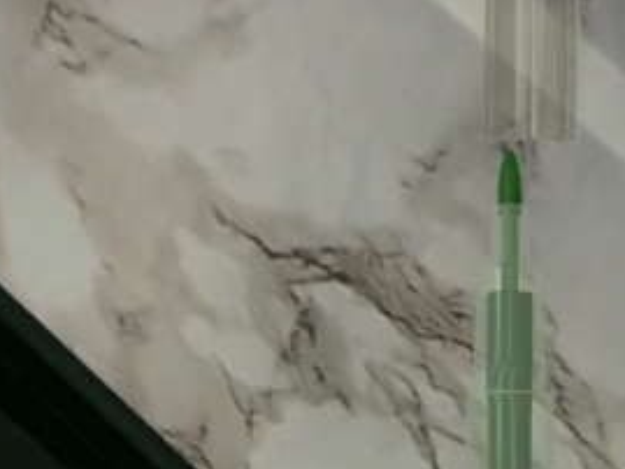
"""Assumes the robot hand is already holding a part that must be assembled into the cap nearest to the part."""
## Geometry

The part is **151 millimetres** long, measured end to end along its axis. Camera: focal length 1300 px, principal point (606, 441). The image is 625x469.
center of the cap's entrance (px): (529, 140)
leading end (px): (510, 149)
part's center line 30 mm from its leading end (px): (509, 418)
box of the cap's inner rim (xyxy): [490, 138, 568, 141]
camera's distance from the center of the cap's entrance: 14.5 cm
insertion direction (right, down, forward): [0.03, -0.98, -0.21]
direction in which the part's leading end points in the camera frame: [0.00, -1.00, -0.03]
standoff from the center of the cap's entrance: 1 mm
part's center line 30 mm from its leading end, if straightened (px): (506, 413)
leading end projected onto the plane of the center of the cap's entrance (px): (510, 139)
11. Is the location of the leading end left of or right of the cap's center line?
left
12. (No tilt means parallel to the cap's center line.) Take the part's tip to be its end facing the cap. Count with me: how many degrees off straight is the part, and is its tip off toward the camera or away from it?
10 degrees, away from the camera.
